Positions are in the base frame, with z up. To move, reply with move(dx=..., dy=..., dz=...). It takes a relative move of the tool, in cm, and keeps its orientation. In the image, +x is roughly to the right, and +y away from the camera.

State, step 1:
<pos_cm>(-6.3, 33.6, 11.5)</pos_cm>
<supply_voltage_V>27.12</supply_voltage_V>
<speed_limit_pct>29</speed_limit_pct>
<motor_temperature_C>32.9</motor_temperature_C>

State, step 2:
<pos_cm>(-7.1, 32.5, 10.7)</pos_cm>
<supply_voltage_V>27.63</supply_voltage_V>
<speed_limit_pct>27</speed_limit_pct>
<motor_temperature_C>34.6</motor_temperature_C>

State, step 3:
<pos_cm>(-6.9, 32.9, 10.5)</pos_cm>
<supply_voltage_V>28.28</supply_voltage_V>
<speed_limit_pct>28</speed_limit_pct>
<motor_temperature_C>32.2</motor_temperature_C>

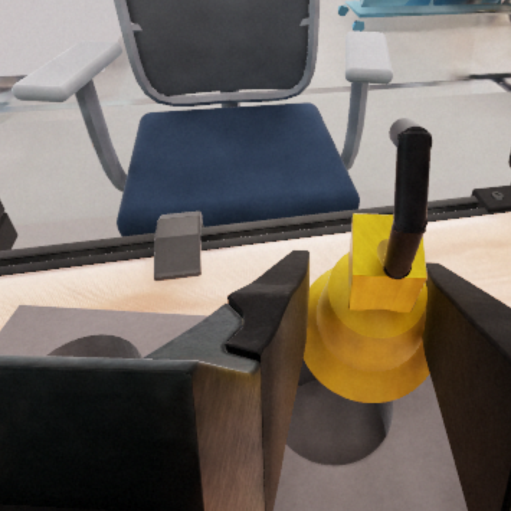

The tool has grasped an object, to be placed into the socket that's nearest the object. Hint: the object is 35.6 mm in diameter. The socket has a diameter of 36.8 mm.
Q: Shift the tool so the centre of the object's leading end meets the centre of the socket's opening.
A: move(dx=-0.7, dy=0.1, dz=-3.8)
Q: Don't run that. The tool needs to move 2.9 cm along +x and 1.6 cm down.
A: move(dx=2.9, dy=0.0, dz=-1.6)
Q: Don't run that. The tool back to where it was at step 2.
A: move(dx=-0.2, dy=-0.4, dz=0.2)
